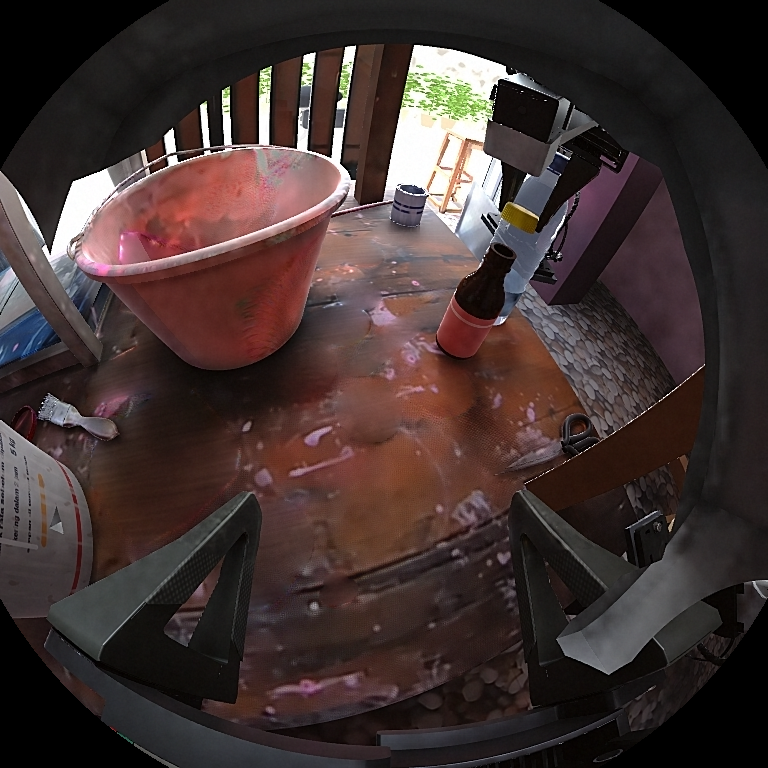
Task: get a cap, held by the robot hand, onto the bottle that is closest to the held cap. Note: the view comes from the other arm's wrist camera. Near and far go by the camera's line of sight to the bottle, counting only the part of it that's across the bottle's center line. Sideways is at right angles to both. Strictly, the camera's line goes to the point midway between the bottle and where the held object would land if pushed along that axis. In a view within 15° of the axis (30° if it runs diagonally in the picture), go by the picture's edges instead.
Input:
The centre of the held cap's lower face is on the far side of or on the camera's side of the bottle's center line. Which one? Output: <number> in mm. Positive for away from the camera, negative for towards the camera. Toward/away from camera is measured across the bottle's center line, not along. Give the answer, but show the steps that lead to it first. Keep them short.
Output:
Leading end at x=517, y=224, bottle at x=503, y=250
Gap along the axis ≈ 27.5 mm
Pushed straight on, it lands at x=504, y=250
Its miss has a component of 0.9 px away from the camera
Scale that way ≈ 0.45 px/mm
Offset = 0.9 / 0.45 = 2.0 mm
=> 2.0
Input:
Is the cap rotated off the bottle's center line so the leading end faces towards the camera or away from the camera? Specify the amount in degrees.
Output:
10 deg towards
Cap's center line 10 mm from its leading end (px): x=522, y=214
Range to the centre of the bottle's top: 27.6 cm
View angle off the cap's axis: 81 deg
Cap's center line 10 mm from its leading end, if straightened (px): x=521, y=214
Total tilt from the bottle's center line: 10 deg
